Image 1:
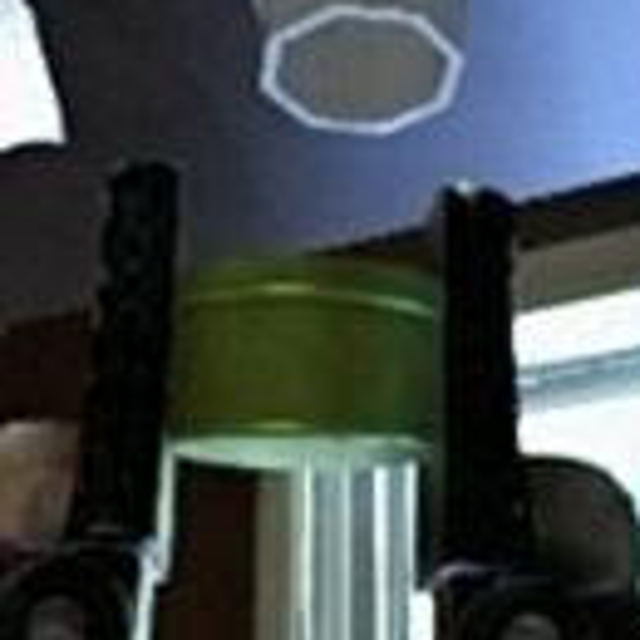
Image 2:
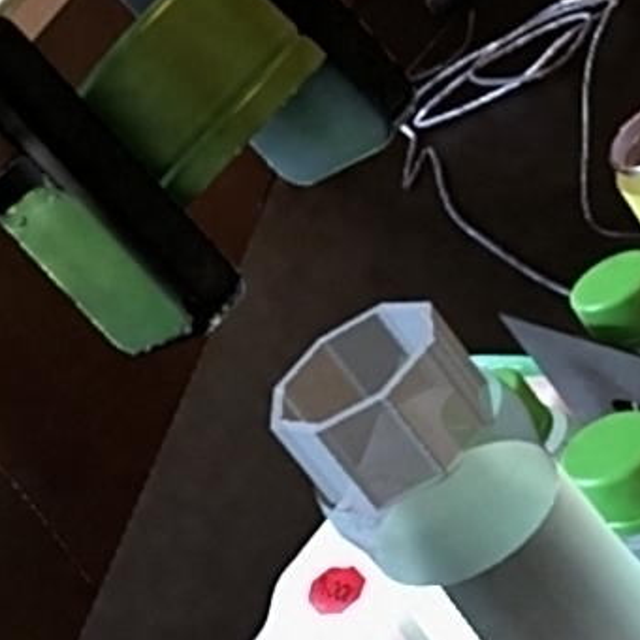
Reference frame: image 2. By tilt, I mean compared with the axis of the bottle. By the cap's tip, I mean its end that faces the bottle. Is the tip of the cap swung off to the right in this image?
Yes.
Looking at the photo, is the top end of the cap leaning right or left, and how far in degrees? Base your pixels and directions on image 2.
Left, 9°
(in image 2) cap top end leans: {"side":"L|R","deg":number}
{"side":"L","deg":9}
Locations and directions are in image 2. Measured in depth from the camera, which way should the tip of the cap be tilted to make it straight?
Away from the camera
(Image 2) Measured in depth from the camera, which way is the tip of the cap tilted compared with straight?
Toward the camera
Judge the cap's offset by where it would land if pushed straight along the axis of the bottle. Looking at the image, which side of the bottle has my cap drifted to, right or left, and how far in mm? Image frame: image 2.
Right, 4.1 mm
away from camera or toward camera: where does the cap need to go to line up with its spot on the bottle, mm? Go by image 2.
toward camera, 3.3 mm
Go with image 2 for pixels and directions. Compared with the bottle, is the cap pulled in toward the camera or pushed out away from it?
Pushed out
